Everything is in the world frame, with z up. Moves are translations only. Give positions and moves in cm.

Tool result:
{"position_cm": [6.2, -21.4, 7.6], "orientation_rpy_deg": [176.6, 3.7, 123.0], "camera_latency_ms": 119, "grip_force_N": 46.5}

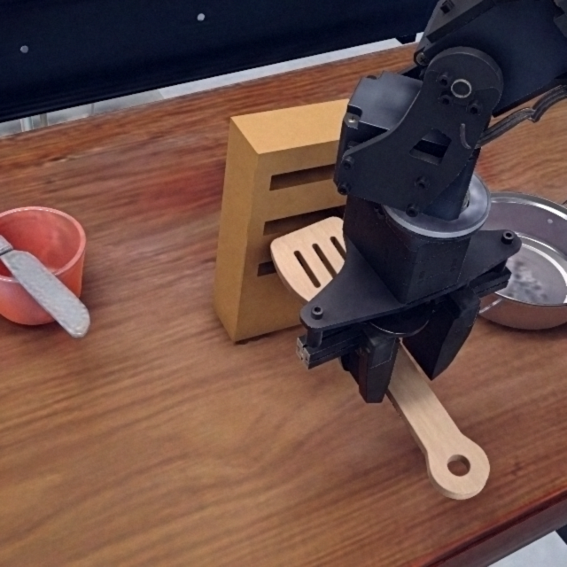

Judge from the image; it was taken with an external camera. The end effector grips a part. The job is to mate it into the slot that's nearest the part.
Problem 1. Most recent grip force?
46.5 N
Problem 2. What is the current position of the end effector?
[6.2, -21.4, 7.6]
